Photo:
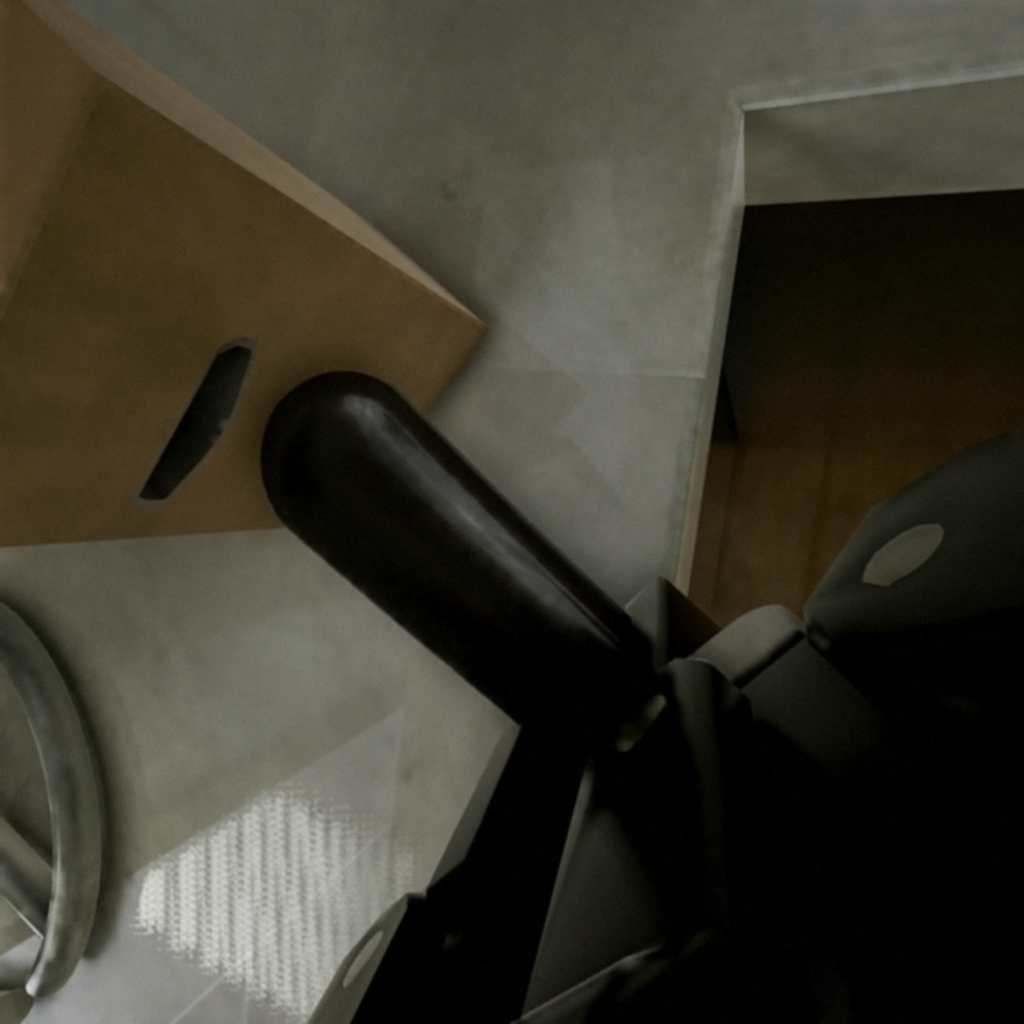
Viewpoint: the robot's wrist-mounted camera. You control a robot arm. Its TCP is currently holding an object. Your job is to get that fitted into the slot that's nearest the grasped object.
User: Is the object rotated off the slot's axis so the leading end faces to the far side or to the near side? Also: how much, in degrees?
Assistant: 15 deg to the near side
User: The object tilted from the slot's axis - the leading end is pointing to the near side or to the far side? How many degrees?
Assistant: 15 deg to the near side
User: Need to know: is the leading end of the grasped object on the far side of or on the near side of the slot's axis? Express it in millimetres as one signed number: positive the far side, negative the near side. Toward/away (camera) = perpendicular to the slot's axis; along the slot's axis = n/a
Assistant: -1.3
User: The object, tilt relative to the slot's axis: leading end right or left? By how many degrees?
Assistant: 9 deg left
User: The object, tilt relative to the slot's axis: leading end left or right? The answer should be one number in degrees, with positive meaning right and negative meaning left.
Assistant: -9
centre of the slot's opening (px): [201, 427]
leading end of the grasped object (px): [279, 408]
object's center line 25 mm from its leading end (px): [422, 529]
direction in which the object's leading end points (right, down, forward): [-0.77, -0.64, -0.01]
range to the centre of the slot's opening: 8.6 cm
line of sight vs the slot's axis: 49 deg
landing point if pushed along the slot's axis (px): [255, 382]
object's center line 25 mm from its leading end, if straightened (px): [396, 538]
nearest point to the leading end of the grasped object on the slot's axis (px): [224, 455]
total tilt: 17 deg
